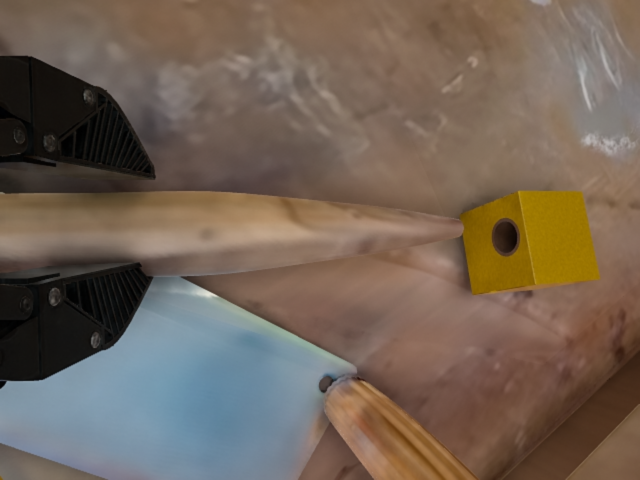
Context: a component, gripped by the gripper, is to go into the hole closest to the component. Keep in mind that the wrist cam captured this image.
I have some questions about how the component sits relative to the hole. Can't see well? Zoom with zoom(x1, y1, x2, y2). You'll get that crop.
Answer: zoom(370, 130, 560, 320)
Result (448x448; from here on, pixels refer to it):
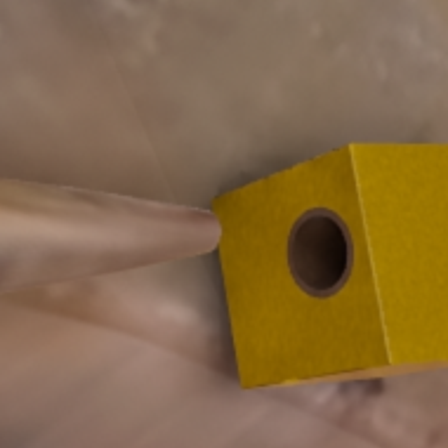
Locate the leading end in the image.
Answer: (215, 231)
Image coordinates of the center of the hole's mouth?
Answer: (319, 252)
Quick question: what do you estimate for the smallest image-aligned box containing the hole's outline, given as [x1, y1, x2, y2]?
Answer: [292, 215, 347, 290]
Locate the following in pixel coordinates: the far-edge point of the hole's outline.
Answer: (292, 253)
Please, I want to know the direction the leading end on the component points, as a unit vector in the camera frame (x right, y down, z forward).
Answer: [0.93, -0.02, 0.38]
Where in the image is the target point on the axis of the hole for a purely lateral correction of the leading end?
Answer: (216, 256)
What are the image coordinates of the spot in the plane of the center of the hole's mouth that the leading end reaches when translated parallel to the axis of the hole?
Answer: (318, 228)
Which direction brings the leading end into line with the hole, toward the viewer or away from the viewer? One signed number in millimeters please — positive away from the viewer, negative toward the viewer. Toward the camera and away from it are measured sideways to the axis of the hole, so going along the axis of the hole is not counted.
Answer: -0.2
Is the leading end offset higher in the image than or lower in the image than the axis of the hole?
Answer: Higher
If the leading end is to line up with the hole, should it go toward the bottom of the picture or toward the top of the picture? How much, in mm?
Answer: 5.1 mm down
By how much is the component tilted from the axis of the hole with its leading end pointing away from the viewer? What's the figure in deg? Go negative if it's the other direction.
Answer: -1
